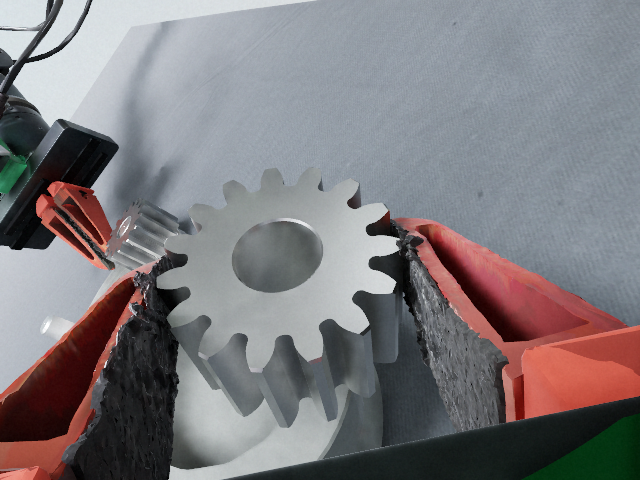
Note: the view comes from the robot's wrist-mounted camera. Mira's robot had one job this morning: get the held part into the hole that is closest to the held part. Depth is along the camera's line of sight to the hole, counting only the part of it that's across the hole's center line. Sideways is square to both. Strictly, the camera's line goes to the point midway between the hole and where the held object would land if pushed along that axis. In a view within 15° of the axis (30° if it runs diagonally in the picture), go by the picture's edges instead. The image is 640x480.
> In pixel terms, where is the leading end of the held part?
[298, 325]
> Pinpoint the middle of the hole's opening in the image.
[209, 370]
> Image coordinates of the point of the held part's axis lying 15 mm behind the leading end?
[287, 286]
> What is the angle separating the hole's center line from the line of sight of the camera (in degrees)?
31.8
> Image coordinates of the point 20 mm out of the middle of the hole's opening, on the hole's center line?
[180, 333]
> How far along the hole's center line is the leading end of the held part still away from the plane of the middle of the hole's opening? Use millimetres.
25 mm
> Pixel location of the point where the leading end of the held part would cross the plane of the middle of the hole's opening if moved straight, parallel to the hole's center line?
[318, 374]
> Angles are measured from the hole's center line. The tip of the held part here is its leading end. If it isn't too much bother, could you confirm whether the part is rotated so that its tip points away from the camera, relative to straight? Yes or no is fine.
Yes
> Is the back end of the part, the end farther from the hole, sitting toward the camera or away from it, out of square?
Toward the camera
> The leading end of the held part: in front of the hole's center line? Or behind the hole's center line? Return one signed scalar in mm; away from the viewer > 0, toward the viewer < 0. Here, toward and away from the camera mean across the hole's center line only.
-17
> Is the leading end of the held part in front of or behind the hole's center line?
in front
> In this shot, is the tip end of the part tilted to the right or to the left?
It's tilted to the left.
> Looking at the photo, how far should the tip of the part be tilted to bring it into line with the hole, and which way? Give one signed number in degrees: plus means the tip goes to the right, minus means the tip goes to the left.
2.1°
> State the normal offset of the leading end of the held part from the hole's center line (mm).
28
